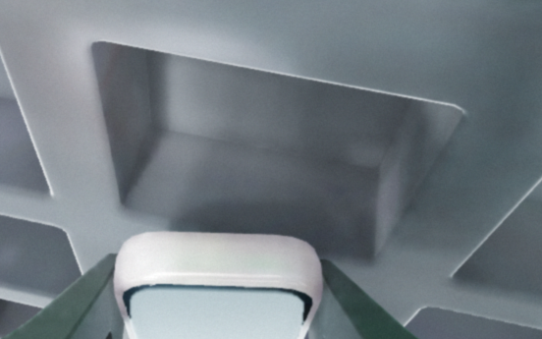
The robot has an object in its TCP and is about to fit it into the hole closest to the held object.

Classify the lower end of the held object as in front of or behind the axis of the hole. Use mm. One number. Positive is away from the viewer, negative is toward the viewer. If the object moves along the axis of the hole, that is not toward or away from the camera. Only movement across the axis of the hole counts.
15
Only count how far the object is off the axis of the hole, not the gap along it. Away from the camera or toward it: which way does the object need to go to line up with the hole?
toward
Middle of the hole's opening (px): (255, 174)
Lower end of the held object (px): (217, 271)
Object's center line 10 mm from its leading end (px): (216, 319)
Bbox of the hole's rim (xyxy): [83, 39, 475, 267]
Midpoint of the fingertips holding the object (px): (217, 282)
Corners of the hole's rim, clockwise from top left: (83, 39), (475, 110), (373, 267), (118, 214)
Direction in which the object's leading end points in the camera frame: [0.03, -0.83, 0.56]
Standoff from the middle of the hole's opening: 15 mm
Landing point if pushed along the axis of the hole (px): (231, 207)
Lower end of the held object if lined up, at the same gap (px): (241, 242)
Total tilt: 10 degrees
